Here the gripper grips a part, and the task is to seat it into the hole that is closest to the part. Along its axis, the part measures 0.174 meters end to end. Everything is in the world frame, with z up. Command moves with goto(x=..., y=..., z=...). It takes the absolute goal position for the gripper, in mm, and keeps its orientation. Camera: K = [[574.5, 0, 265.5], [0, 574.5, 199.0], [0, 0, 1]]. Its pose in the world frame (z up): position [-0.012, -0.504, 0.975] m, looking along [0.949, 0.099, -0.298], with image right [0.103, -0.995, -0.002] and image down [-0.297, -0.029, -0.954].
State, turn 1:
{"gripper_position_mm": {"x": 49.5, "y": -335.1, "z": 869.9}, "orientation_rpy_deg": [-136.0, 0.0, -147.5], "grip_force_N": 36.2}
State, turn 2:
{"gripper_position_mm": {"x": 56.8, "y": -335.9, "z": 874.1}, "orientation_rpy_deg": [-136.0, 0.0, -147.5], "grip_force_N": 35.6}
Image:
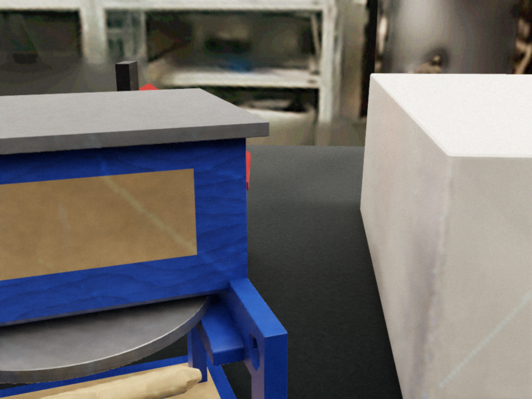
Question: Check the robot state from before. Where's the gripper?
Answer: {"x": 56.8, "y": -335.9, "z": 874.1}
